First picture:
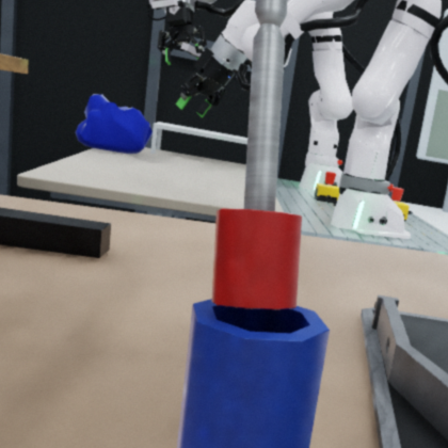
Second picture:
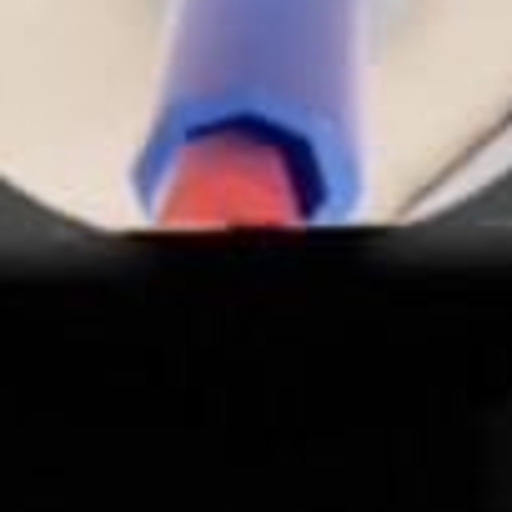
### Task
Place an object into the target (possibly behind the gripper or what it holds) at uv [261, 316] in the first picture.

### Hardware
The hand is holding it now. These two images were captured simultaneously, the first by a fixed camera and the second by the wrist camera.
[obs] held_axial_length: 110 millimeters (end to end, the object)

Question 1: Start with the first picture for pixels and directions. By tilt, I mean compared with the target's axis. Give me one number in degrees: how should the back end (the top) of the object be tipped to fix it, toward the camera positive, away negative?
+12°
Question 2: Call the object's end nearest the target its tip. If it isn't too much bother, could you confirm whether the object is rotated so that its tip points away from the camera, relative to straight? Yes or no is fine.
No
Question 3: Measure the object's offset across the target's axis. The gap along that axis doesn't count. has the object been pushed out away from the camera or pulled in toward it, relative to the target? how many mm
pulled in toward the camera, 2 mm
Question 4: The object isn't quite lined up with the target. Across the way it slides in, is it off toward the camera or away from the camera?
toward
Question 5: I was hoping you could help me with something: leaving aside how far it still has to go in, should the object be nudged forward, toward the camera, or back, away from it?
back
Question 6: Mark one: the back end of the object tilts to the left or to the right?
left
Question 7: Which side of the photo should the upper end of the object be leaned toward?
The right.
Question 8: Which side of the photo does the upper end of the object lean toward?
The left.
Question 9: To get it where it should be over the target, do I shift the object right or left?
right
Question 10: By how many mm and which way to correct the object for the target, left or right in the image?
2 mm right
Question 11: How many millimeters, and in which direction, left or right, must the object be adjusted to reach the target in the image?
2 mm, right
